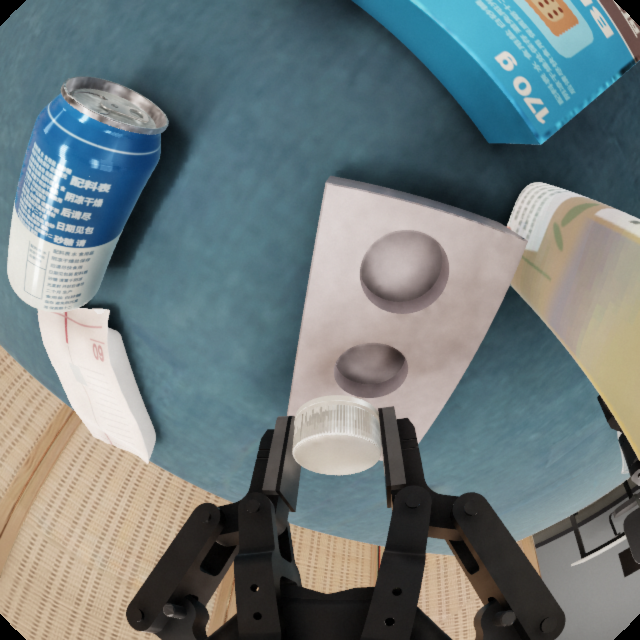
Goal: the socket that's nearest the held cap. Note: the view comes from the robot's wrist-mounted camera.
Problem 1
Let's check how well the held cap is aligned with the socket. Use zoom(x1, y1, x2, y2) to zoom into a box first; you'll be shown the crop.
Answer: zoom(250, 290, 460, 500)
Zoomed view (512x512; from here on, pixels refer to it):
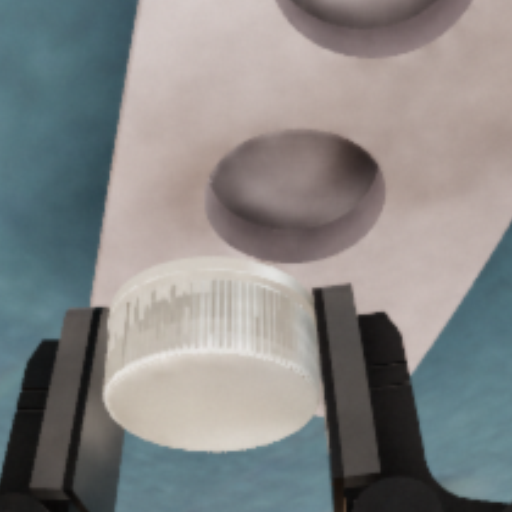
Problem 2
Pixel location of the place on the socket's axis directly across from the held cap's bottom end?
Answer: (301, 317)
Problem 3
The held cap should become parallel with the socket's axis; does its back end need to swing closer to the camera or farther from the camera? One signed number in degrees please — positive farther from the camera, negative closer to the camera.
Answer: -3.0
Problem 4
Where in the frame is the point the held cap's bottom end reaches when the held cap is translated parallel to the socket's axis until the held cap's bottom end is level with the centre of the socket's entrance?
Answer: (219, 206)
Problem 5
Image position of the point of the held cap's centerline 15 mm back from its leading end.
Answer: (211, 394)
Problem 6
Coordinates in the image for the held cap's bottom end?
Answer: (213, 321)
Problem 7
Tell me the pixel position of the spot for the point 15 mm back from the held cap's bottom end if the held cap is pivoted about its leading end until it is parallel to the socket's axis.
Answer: (208, 392)
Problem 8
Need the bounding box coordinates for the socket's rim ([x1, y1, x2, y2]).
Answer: [204, 128, 385, 263]
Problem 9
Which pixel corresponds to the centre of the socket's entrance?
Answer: (295, 201)
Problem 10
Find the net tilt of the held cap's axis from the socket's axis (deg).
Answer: 3.4 degrees
